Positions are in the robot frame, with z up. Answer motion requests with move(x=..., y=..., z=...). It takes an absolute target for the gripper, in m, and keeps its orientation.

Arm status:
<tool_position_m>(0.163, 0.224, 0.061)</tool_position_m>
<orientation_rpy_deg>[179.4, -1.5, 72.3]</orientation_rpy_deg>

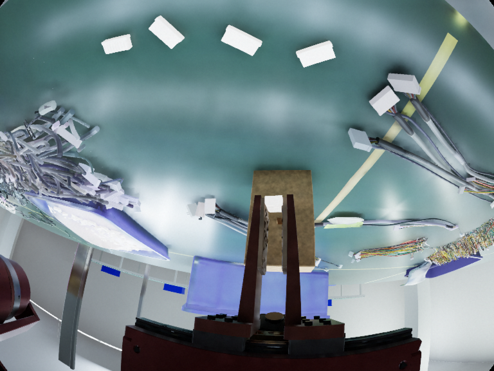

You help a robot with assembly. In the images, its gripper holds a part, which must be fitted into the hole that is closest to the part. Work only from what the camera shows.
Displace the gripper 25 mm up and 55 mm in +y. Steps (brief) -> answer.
Now at (0.163, 0.224, 0.061)
Move by (0.000, 0.055, 0.025)
x: 0.163 + 0.000 = 0.163
y: 0.224 + 0.055 = 0.279
z: 0.061 + 0.025 = 0.086
Final answer: move(x=0.163, y=0.279, z=0.086)
